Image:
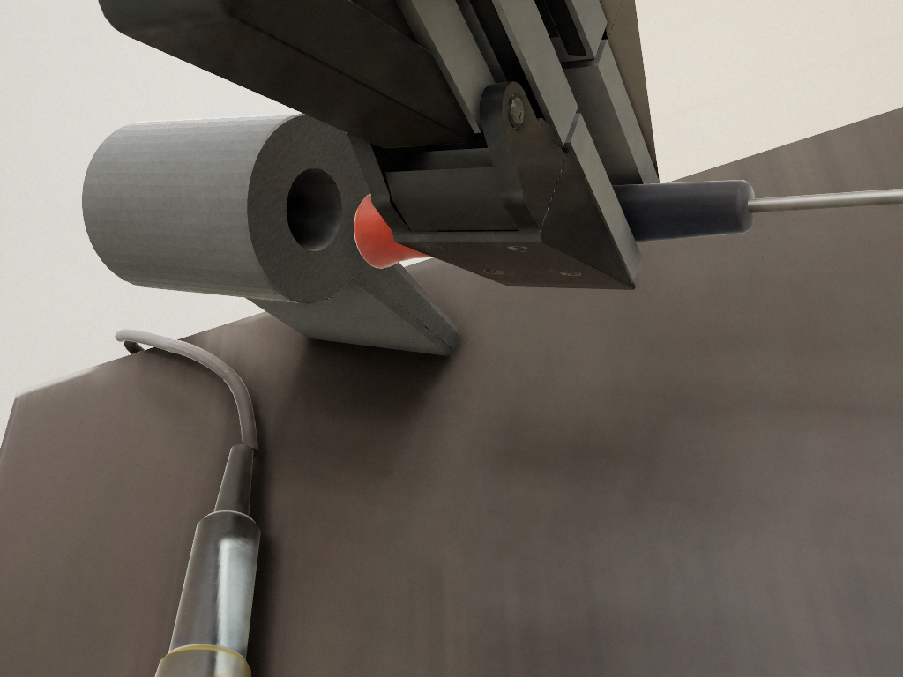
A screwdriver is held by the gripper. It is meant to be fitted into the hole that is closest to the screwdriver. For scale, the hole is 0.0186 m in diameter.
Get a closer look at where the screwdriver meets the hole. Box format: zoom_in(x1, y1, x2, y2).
zoom_in(240, 90, 470, 320)
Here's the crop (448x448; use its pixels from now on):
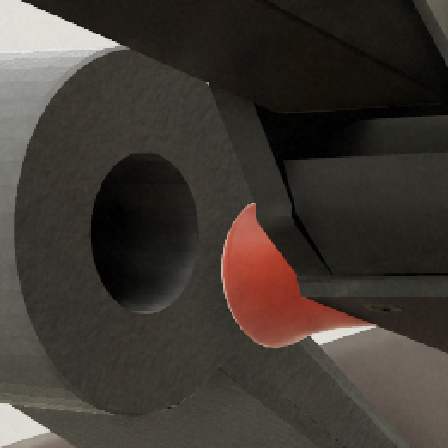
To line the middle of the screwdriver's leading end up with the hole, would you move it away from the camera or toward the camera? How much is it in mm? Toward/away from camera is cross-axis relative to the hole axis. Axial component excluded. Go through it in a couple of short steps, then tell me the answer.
Leading end at (266, 274), hole at (146, 233)
Gap along the axis ≈ 18.2 mm
Pushed straight in, it lands at (142, 269)
Its miss has a component of 3.2 px toward the camera
Scale that way ≈ 5.82 px/mm
Offset = 3.2 / 5.82 = 0.5 mm
Answer: away, 0.5 mm
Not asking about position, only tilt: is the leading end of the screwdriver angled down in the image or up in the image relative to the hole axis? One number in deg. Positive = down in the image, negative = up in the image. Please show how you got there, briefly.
Leading end at (266, 274)
10 mm back along its center line: (338, 269)
If it were straight, that would be at (339, 277)
The difference has a component of 7.8 px up in the image
At about 9.34 px/mm, that's 7.8 / 9.34 = 0.8 mm
Its tail end leans asin(0.8 / 10) = 5° that way, so its leading end points down in the image
Answer: 5
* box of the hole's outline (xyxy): [90, 152, 198, 313]
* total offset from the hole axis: 4.1 mm
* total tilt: 5 degrees
